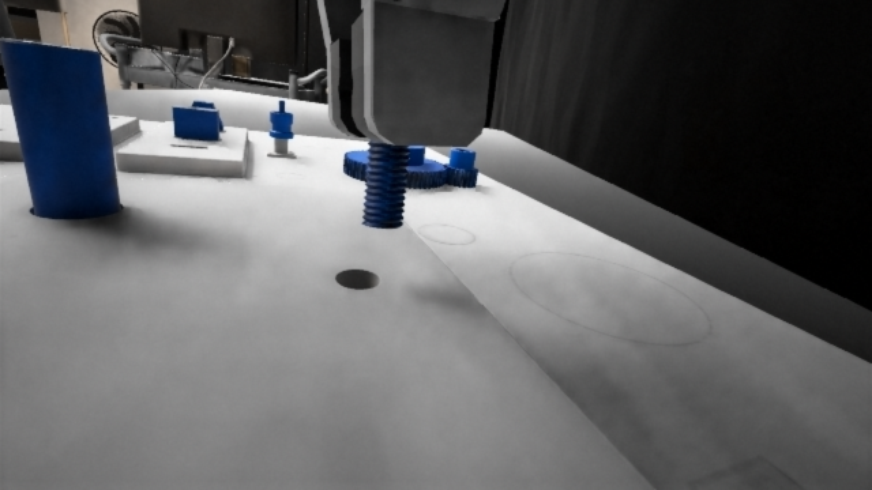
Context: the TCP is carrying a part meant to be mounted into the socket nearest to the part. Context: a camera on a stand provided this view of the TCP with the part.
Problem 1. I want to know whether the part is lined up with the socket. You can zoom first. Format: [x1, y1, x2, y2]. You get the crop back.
[260, 80, 510, 330]
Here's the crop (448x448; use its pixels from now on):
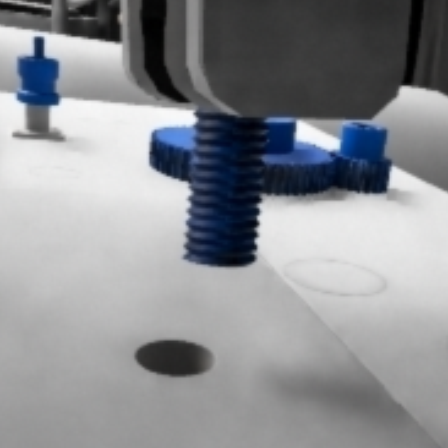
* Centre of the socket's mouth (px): (176, 356)
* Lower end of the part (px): (219, 259)
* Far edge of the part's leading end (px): (219, 252)
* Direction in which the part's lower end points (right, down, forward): [-0.12, 0.97, 0.23]
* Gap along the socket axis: 12 mm
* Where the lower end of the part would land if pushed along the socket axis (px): (209, 356)
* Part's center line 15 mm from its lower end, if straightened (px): (233, 123)
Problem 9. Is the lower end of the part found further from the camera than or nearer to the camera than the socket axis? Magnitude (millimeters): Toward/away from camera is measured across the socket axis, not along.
Further, 1 mm
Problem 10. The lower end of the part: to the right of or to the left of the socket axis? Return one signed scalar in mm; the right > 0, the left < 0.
+4
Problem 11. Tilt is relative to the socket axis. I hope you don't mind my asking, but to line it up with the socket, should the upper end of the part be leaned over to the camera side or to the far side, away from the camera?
Camera side
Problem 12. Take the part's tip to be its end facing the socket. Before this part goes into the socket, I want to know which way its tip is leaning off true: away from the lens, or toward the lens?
Toward the lens
